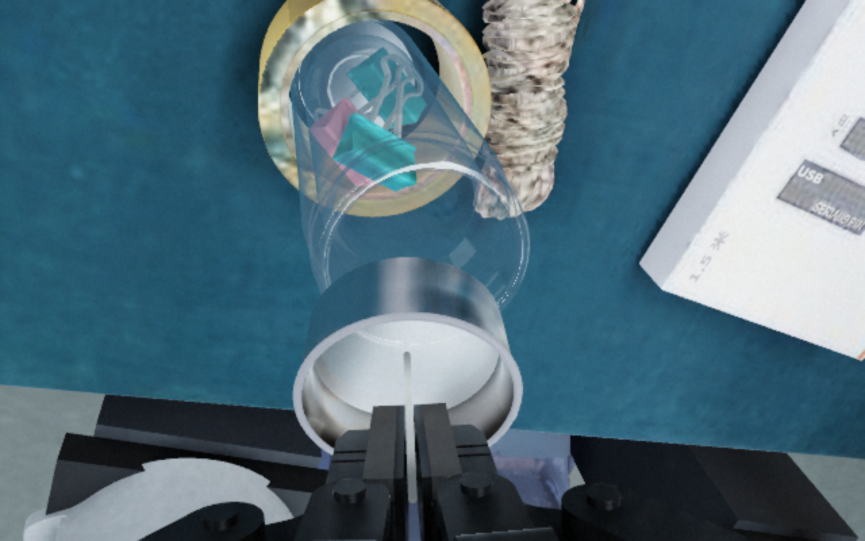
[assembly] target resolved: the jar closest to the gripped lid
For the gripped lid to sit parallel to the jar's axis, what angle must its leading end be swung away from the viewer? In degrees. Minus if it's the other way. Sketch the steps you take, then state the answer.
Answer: Leading end at (406, 335)
30 mm back along its center line: (409, 430)
If it were straight, that would be at (428, 416)
The difference has a component of 8.7 px away from the viewer
At about 3.53 px/mm, that's 8.7 / 3.53 = 2.5 mm
Its tail end leans asin(2.5 / 30) = 5° that way, so its leading end points toward the viewer
So: +5
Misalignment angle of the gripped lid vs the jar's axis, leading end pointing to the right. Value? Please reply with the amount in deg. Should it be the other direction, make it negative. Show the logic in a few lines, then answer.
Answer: Leading end at (406, 335)
30 mm back along its center line: (409, 430)
If it were straight, that would be at (428, 416)
The difference has a component of 22.7 px to the left
At about 4.75 px/mm, that's 22.7 / 4.75 = 4.8 mm
Its tail end leans asin(4.8 / 30) = 9° that way, so its leading end points to the right
So: +9
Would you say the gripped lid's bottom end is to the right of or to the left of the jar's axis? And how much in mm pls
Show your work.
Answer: Leading end at (406, 335), jar at (425, 262)
Gap along the axis ≈ 30.0 mm
Pushed straight in, it lands at (389, 273)
Its miss has a component of 38.6 px to the left
Scale that way ≈ 3.57 px/mm
Offset = 38.6 / 3.57 = 10.8 mm
So: Left, 10.8 mm
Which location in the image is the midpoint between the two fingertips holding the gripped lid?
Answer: (411, 461)
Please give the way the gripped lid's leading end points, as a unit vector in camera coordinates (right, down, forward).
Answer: [-0.06, -0.60, 0.79]
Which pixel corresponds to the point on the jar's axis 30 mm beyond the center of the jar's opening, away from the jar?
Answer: (448, 321)
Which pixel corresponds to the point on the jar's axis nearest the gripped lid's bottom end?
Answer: (448, 321)
